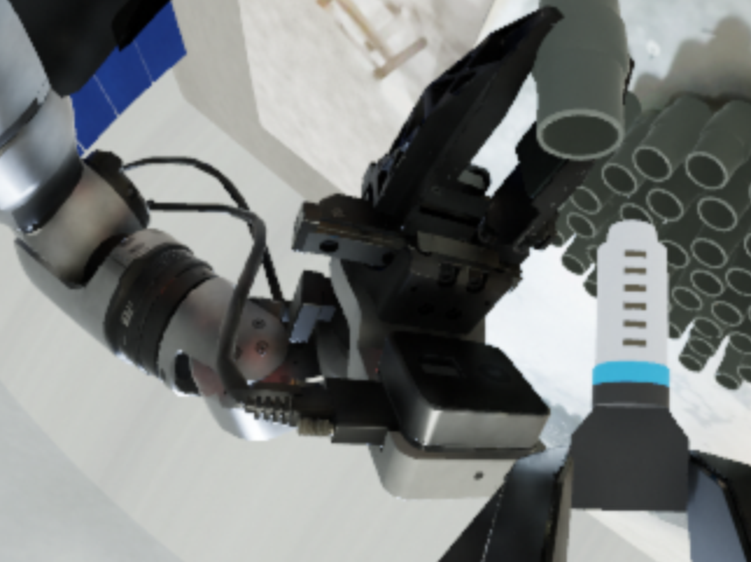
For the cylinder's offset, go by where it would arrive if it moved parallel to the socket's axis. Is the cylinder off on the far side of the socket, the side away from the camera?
No

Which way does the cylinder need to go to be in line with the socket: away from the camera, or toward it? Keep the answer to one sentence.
It needs to go away from the camera.

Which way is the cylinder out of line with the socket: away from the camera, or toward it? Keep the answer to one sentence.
It is out of line toward the camera.

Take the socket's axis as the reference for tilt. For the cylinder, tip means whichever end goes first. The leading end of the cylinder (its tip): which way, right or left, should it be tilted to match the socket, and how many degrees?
Left, 2°

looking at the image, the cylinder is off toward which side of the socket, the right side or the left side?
the right side
